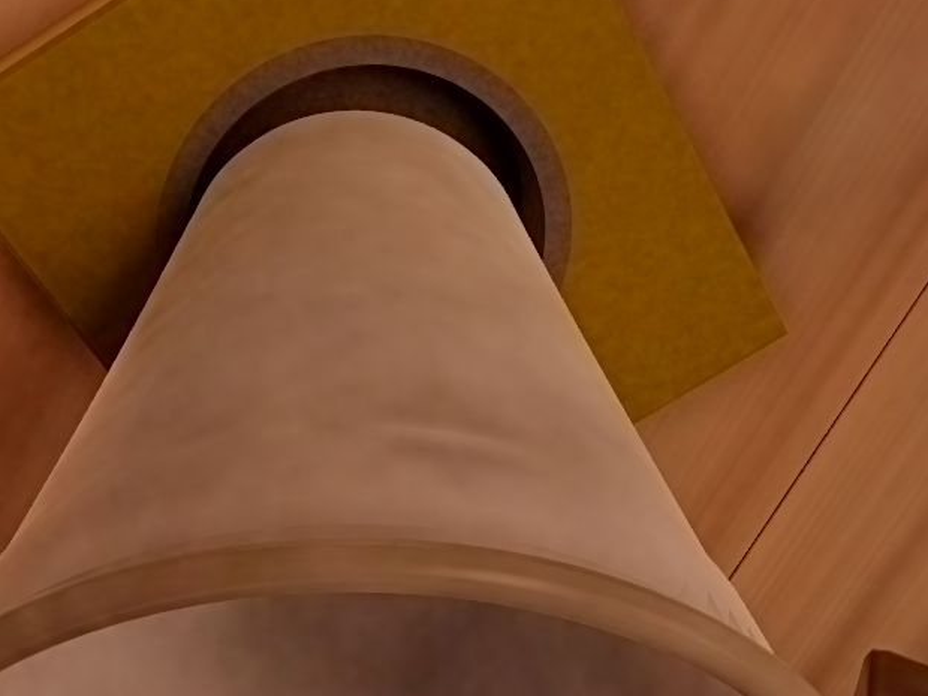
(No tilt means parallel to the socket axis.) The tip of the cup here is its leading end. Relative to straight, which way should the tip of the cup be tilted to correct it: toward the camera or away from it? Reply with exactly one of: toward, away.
away

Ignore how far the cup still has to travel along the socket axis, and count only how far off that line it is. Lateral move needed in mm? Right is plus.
2.9 mm

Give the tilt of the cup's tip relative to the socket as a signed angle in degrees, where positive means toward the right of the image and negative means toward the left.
+10°

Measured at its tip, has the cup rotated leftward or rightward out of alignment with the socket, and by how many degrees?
Rightward, 10°

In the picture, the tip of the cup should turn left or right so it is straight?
left

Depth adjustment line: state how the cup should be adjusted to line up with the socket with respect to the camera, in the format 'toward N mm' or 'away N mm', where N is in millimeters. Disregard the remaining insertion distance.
away 1.6 mm
